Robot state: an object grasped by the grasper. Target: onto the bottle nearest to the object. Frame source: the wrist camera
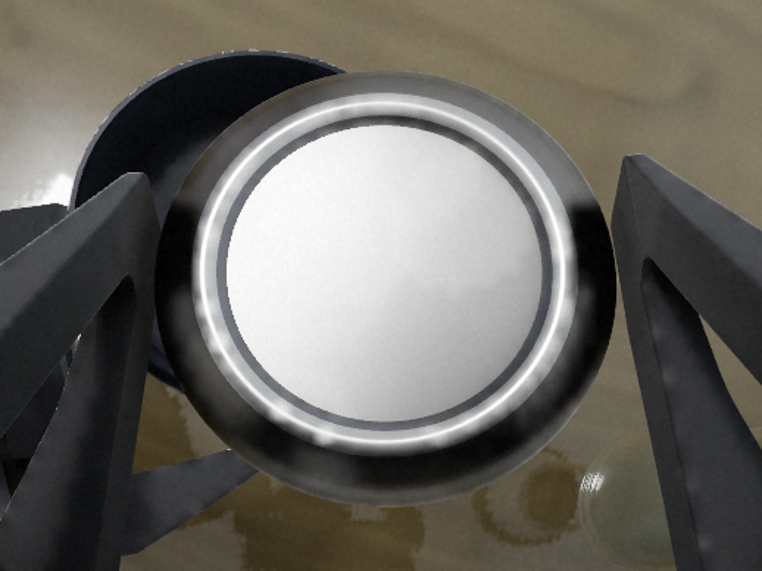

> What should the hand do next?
Tilt the object's upper end 5° right, pivoting on its lower end. Shift the object 19.5 mm left and 11.3 mm toward the top of the picture. Then push it straight on.
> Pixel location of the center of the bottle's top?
[255, 215]
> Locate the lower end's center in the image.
[385, 285]
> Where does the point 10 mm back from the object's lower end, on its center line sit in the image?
[384, 271]
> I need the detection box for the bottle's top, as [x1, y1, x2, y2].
[68, 49, 448, 405]
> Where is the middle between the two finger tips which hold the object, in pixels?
[383, 207]
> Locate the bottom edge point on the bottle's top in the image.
[240, 408]
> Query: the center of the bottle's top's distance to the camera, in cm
13.0 cm
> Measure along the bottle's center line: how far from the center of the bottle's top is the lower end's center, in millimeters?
5.8 mm
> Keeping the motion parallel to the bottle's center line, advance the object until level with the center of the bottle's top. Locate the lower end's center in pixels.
[382, 294]
